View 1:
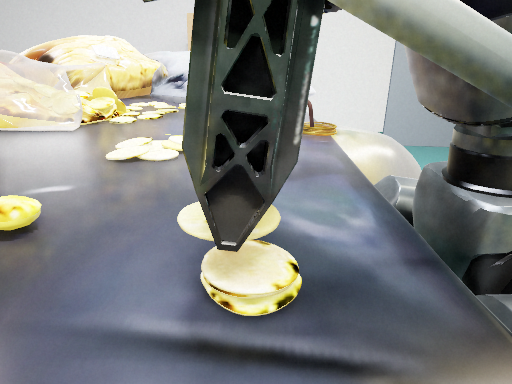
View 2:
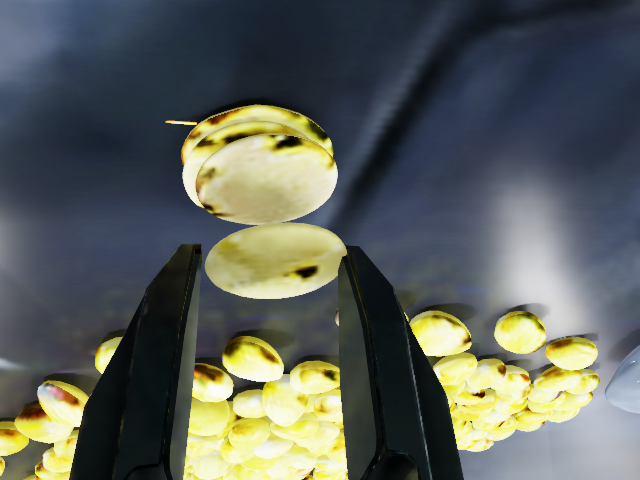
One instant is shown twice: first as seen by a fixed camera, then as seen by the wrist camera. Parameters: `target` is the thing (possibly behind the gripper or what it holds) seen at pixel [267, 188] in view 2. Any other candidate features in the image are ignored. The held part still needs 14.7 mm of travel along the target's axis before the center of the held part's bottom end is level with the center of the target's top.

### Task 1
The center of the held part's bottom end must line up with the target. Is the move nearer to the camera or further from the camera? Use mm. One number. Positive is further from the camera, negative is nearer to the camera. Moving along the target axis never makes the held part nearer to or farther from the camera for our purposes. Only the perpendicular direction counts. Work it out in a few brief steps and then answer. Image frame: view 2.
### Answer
View 2: leading end at (276, 256), target at (267, 188)
View 1: leading end at (229, 221), target at (250, 259)
Let g be the gap along the axis, d the offset away from view 2's camera, and s the offset to the right in view 2
s ≈ 0.3 mm
In view 2 it looks 16.1 mm out along the axis: 0.79 g + 0.61 d = 16.1
In view 1 it looks -7.2 mm across the axis (right is positive): -0.99 d + 0.16 s = -7.2
Solving: g = 14.7 mm, d = 7.3 mm
=> -7.3

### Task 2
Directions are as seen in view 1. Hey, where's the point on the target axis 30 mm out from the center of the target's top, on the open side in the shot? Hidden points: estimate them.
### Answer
(252, 176)

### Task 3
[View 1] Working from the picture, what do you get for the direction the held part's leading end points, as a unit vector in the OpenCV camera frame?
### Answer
[-0.01, 0.94, 0.33]

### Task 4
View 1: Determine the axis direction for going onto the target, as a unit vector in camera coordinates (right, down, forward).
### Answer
[-0.02, 0.94, 0.34]

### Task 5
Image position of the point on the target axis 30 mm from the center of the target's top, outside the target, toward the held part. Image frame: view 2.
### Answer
(280, 302)

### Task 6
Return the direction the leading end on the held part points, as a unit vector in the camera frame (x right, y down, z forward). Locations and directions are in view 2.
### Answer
[-0.13, -0.85, 0.51]

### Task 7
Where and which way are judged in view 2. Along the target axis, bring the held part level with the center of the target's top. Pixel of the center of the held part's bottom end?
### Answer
(270, 206)

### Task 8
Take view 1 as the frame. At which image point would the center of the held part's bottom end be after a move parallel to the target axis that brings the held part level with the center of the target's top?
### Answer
(229, 261)

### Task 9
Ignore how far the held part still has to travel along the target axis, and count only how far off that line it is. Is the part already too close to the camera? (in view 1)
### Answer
Yes
